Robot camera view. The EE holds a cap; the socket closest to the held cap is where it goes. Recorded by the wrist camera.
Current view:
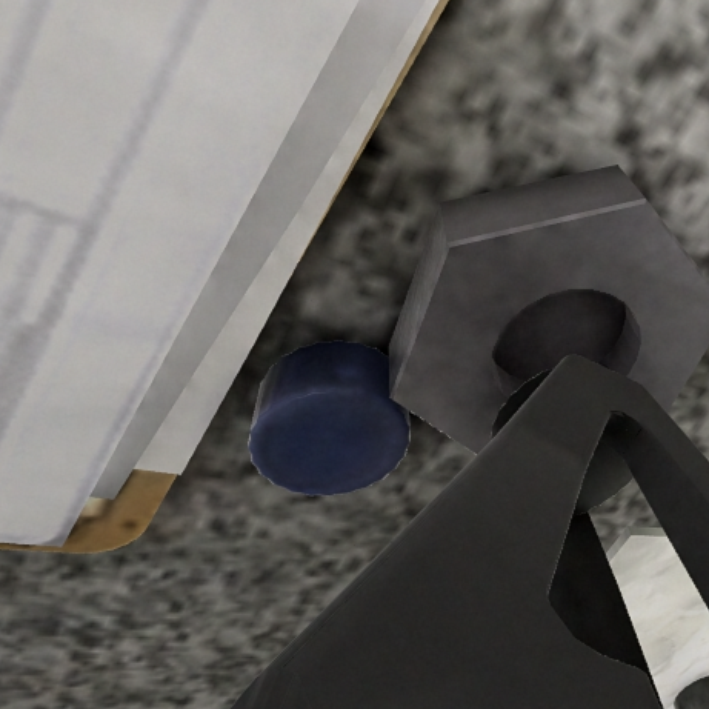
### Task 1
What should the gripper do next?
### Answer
Tilt the cap's back end 9.4° to the left and 9.3° toward the viewer, pivoting on its leading end. Move the cap 5.4 mm to the right and 8.2 mm toward the viewer. Then push it straight in.
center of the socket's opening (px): (568, 354)
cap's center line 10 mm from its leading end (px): (581, 457)
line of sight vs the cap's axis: 57.1°
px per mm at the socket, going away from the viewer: 4.3
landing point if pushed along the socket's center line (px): (550, 397)
